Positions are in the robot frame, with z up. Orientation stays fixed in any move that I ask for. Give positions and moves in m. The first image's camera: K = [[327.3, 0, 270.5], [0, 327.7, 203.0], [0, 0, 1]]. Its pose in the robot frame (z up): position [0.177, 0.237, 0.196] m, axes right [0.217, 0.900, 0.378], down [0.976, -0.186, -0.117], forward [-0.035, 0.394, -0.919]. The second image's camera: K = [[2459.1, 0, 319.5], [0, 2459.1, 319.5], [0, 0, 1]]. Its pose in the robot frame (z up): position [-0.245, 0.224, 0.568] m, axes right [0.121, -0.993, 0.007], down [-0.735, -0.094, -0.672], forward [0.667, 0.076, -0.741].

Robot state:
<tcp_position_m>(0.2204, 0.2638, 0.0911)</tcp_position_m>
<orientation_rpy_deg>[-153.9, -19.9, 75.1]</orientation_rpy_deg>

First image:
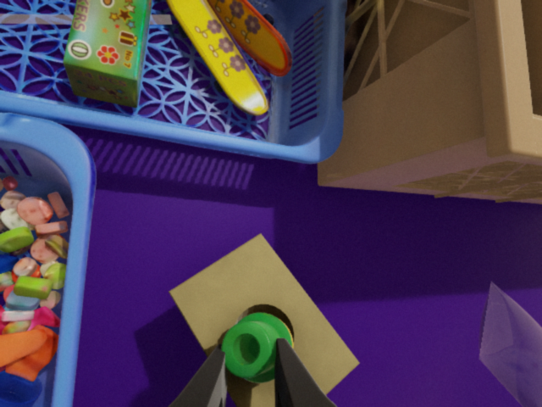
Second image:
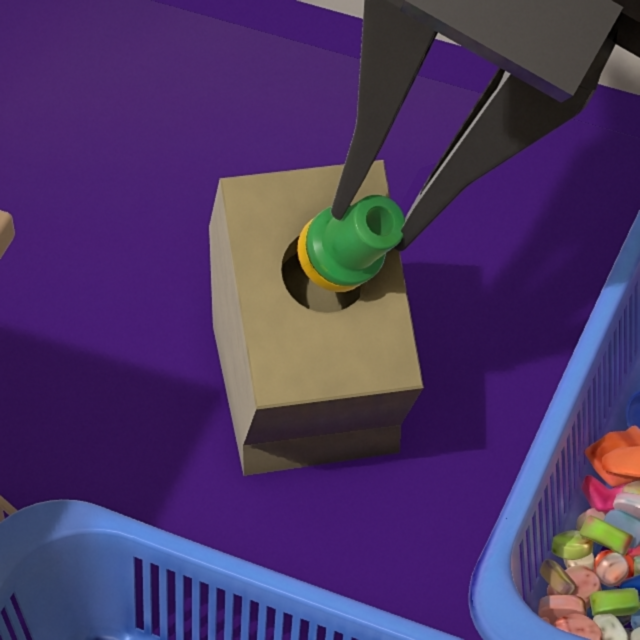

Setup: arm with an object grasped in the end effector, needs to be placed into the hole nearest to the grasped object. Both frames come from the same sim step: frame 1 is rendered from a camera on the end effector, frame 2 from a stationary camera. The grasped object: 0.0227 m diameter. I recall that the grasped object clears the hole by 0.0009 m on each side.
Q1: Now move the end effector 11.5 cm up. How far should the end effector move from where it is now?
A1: (0.0000, 0.0000, 0.1150)

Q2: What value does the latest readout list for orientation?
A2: [-153.9, -19.9, 75.1]
